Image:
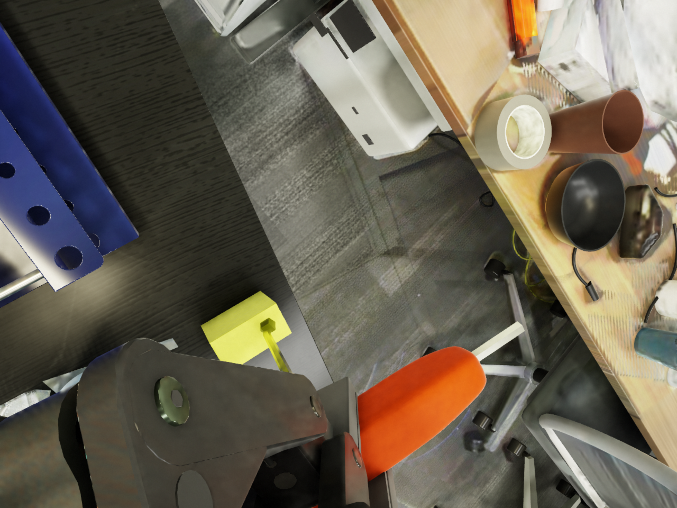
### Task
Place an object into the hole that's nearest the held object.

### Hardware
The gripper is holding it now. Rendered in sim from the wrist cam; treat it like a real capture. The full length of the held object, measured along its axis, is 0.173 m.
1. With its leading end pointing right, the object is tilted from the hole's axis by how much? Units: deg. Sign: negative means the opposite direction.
+6
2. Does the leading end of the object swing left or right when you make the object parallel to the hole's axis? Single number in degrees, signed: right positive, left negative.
-6
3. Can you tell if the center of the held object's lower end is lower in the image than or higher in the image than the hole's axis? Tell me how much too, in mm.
4 mm lower
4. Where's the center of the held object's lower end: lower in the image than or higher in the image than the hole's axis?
lower
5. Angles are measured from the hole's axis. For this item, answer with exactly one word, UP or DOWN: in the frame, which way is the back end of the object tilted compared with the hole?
UP
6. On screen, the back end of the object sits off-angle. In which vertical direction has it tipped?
Up
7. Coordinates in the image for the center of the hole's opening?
(267, 326)
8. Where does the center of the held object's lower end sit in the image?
(266, 333)
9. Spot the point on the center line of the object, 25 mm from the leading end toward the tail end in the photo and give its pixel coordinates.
(272, 341)
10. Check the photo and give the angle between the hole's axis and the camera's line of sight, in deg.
22
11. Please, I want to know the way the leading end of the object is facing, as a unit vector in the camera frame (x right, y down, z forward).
[-0.31, -0.03, 0.95]
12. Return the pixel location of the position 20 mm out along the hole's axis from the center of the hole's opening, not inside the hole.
(276, 335)
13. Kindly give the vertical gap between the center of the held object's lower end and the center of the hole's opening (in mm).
1
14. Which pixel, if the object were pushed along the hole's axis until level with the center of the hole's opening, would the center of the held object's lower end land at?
(265, 332)
